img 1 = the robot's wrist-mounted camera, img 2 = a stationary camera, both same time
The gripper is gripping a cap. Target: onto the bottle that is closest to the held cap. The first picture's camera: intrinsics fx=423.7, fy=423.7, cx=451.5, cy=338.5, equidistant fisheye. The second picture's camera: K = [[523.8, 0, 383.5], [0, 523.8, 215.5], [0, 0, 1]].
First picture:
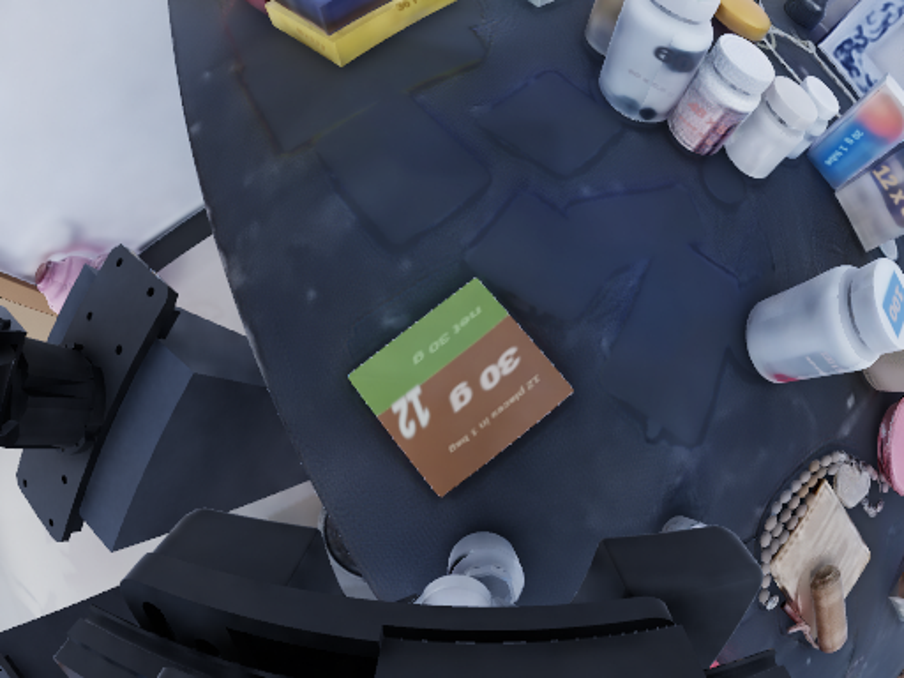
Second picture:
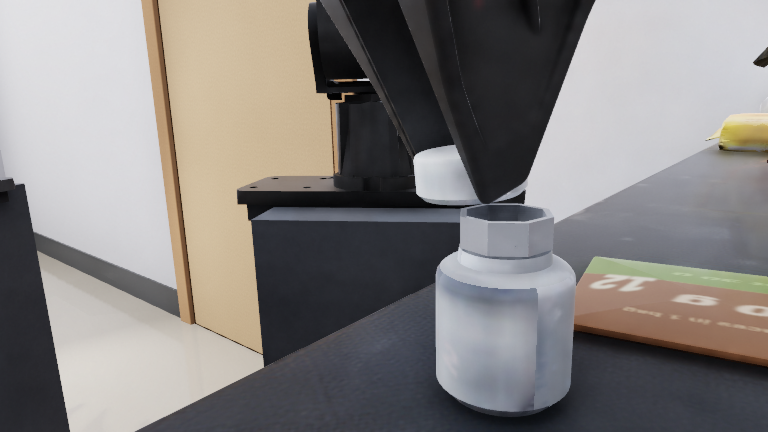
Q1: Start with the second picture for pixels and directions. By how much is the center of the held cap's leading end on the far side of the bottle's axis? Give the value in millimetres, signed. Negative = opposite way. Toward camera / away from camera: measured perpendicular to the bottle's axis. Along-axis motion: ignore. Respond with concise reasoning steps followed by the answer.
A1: The second picture: leading end at x=471, y=193, bottle at x=505, y=212
The first picture: leading end at x=456, y=603, bottle at x=487, y=596
Let g be the gap along the axis, d the offset away from the second picture's camera, and s the offset to the right in the second picture
s ≈ -8.0 mm
In the second picture it looks 4.4 mm out along the axis: 0.98 g + 0.22 d + 0.01 s = 4.4
In the first picture it looks -12.0 mm across the axis (right is positive): -0.74 d + 0.67 s = -12.0
Solving: g = 2.6 mm, d = 9.0 mm
Answer: 9.0
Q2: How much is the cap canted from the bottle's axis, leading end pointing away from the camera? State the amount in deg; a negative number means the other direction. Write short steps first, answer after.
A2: If it were straight, the cap would be seen about 79° from end-on
It's seen about 78° from end-on
Its back end leans 79 - 78 = 1° toward the camera, so its leading end points away from the camera
Answer: 1
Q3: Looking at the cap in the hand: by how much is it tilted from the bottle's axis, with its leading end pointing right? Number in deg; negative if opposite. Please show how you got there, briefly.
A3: Leading end at x=471, y=193
10 mm back along its center line: x=468, y=153
If it were straight, that would be at x=471, y=153
The difference has a component of 3.1 px left
At about 4.15 px/mm, that's 3.1 / 4.15 = 0.7 mm
Its back end leans asin(0.7 / 10) = 4° that way, so its leading end points right
Answer: 4
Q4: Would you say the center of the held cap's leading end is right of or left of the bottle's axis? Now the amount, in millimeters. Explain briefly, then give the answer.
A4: Leading end at x=471, y=193, bottle at x=505, y=212
Gap along the axis ≈ 2.6 mm
Pushed straight on, it lands at x=471, y=204
Its miss has a component of 33.9 px left
Scale that way ≈ 4.25 px/mm
Offset = 33.9 / 4.25 = 8.0 mm
Answer: 8.0 mm left
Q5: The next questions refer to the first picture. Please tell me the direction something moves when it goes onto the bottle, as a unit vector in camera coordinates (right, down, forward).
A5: [0.01, 0.18, 0.98]
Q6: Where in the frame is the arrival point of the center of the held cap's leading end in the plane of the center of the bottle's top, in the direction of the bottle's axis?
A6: x=456, y=601
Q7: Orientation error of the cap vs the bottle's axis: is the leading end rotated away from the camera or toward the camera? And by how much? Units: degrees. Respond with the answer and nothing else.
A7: 4° toward
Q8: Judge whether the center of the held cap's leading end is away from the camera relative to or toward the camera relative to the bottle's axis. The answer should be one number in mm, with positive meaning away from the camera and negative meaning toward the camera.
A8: 0.9
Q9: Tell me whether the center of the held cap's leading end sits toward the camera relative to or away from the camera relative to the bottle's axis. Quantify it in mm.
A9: 0.9 mm away
